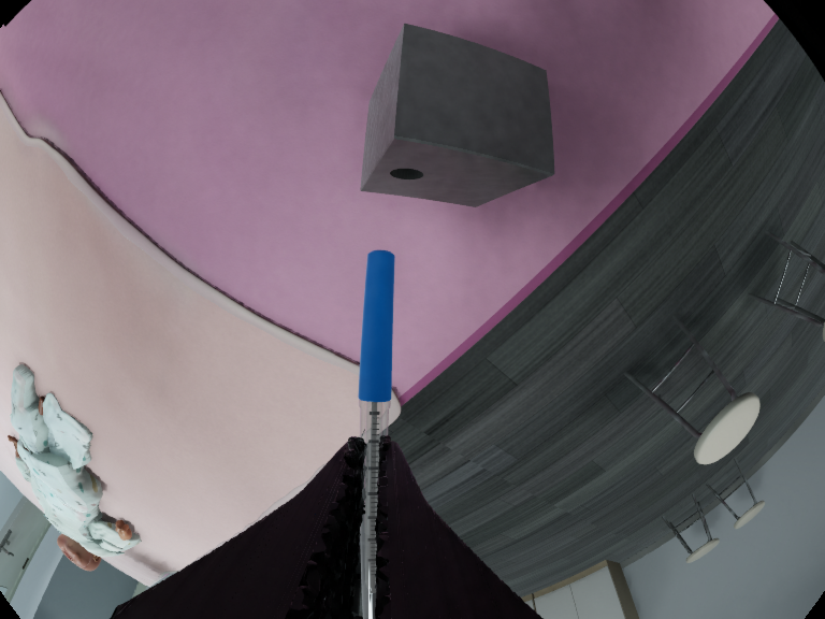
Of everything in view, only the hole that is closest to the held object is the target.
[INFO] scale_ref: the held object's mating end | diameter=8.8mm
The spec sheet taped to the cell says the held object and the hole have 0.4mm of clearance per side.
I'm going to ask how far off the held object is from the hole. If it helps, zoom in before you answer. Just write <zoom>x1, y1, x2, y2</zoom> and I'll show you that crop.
<zoom>240, 120, 530, 410</zoom>
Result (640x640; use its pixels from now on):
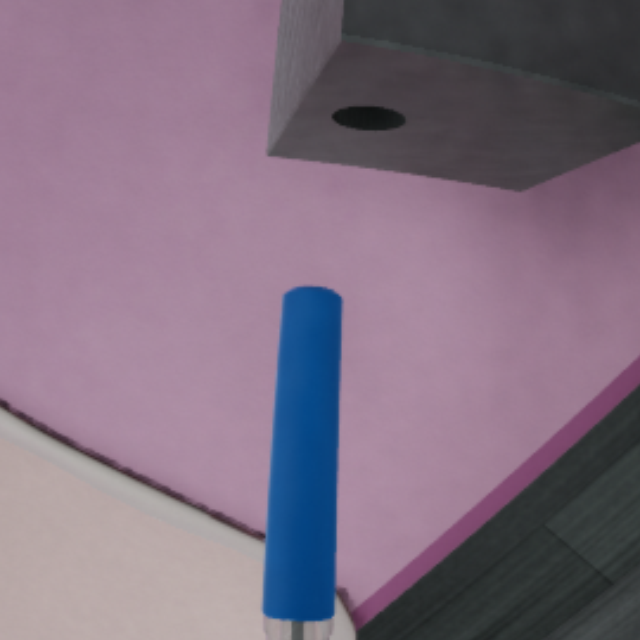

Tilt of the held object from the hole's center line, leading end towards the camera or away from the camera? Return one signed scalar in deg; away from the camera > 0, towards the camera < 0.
8.8

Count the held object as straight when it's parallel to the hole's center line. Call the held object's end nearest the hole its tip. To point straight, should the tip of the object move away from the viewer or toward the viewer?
toward

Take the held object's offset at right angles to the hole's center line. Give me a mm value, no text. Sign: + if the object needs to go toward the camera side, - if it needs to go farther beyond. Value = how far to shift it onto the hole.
1.9

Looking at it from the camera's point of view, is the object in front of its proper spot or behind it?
behind
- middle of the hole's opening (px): (369, 118)
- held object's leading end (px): (312, 292)
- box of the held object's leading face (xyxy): [282, 283, 343, 299]
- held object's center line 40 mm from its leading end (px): (298, 607)
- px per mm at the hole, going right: 7.7
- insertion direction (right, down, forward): [0.05, -1.00, -0.05]
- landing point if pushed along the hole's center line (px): (324, 120)
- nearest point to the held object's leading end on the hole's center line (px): (358, 293)
